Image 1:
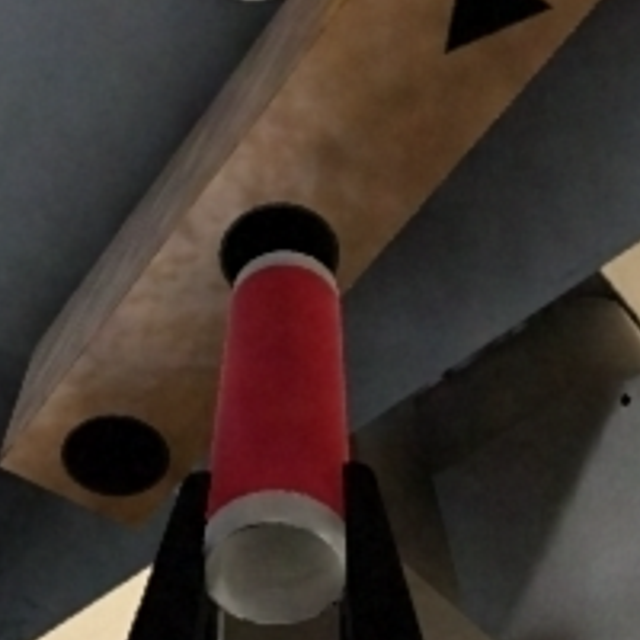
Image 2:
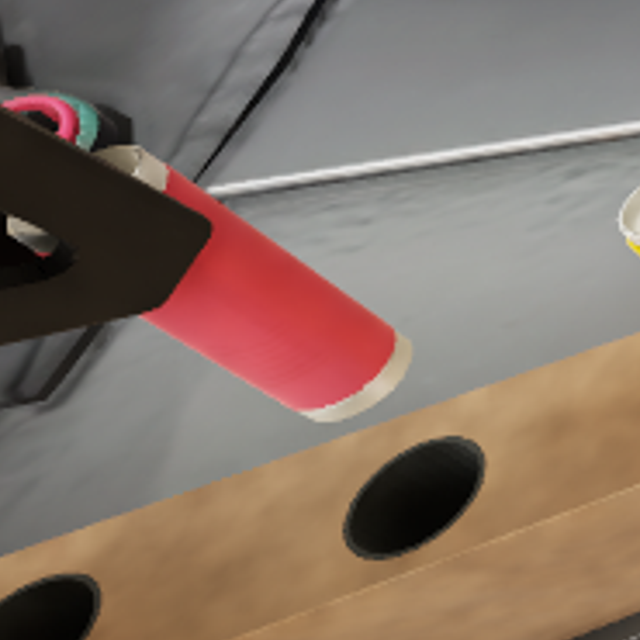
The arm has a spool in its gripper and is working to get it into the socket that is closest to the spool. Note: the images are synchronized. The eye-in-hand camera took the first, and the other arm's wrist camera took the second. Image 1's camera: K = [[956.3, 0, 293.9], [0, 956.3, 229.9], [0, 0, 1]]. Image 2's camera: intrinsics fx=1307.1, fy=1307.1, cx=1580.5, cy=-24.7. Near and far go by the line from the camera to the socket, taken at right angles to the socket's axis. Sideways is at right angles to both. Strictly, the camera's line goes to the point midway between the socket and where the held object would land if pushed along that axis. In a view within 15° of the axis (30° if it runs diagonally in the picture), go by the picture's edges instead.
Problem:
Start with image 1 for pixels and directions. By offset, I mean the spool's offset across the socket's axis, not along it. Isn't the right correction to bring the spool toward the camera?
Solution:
No

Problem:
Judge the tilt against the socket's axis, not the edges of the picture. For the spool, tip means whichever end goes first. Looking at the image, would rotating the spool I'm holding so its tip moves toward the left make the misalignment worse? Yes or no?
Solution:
No

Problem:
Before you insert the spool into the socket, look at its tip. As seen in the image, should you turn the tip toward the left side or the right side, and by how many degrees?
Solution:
The left side, 3 degrees

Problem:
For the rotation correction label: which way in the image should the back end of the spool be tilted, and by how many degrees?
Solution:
Right, 3°
